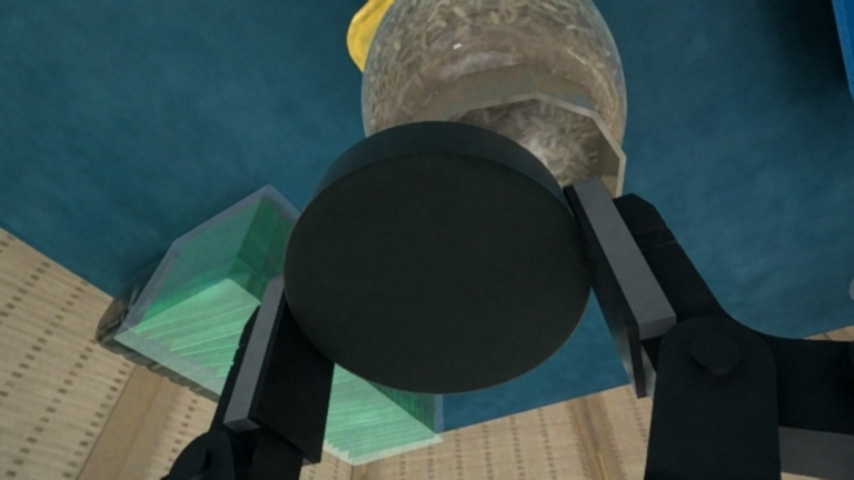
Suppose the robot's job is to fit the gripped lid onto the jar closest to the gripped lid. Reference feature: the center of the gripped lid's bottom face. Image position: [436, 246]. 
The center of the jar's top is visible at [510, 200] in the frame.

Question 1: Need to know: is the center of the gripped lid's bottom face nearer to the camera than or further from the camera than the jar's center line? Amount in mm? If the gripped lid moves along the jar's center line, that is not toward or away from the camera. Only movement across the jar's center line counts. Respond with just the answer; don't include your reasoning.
further, 1.9 mm
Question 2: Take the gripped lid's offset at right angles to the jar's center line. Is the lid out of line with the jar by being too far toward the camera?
No
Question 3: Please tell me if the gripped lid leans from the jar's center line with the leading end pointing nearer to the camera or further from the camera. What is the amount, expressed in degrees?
further, 9°
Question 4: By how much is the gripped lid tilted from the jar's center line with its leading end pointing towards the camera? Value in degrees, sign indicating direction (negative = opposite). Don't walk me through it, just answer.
-9
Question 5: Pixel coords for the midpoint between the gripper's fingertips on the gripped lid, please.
[436, 261]
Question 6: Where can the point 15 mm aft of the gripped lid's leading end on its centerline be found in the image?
[435, 285]
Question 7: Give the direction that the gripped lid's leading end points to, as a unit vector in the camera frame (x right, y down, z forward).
[0.03, -0.56, 0.83]
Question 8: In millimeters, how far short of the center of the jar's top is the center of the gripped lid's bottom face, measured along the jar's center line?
10.9 mm
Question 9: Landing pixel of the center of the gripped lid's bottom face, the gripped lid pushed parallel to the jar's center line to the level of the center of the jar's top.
[435, 217]
